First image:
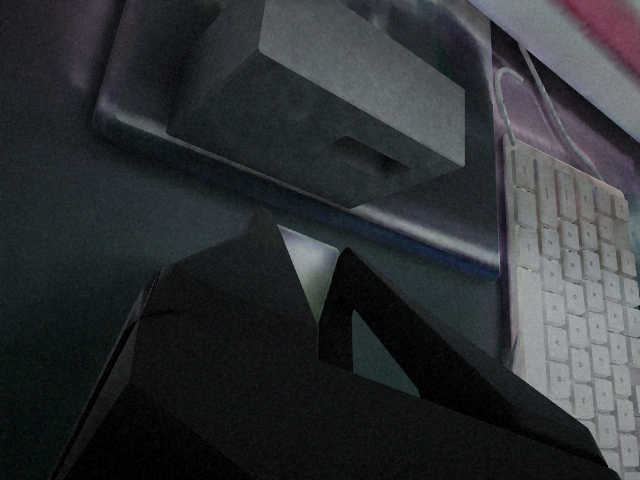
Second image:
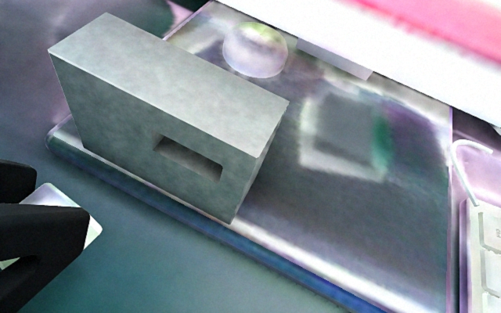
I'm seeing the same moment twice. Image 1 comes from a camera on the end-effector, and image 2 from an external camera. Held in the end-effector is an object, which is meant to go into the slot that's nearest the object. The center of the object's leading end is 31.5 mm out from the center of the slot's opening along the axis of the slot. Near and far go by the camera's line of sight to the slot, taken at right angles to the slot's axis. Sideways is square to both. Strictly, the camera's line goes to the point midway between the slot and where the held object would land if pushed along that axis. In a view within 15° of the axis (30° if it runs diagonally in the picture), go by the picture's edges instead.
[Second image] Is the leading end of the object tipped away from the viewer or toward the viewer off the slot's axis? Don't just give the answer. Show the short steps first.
If it were straight, the object would be seen about 77° from end-on
It's seen about 87° from end-on
Its tail end leans 87 - 77 = 10° away from the viewer, so its leading end points toward the viewer
So: toward

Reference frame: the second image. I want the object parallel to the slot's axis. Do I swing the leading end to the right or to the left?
left

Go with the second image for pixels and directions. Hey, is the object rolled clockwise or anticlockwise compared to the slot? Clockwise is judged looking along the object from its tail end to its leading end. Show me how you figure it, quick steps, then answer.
Across its leading end, its midline runs from (66, 195) to (82, 211)
Matched to the slot, that would run from (70, 198) to (79, 208)
So it's rolled about 21° anticlockwise
So: anticlockwise

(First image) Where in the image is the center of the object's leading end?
(297, 237)

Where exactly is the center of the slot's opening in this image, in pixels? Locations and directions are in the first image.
(366, 159)

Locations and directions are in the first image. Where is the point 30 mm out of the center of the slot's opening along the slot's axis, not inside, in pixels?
(360, 249)

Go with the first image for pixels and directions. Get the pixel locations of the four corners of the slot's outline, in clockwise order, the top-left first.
(318, 149), (346, 134), (412, 169), (383, 180)

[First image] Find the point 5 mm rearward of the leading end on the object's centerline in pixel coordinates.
(292, 253)

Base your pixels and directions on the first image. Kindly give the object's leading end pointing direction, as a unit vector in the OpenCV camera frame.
[0.29, -0.89, 0.35]

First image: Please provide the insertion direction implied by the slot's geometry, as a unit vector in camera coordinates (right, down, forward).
[0.09, -0.94, 0.33]

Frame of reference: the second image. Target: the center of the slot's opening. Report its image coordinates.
(186, 157)

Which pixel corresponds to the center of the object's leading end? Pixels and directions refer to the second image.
(75, 203)

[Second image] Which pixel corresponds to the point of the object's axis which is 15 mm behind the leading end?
(31, 241)

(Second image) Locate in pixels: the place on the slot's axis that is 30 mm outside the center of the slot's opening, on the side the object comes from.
(133, 227)

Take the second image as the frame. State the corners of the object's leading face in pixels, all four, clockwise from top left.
(46, 179), (89, 213), (104, 229), (62, 195)

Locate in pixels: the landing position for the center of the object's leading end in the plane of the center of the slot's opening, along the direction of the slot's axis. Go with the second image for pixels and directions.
(137, 137)

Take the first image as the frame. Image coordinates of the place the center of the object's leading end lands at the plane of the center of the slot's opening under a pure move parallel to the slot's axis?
(308, 138)

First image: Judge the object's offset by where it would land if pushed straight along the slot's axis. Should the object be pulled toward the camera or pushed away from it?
pushed

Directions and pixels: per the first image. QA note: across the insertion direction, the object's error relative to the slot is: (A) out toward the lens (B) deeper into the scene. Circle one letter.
A
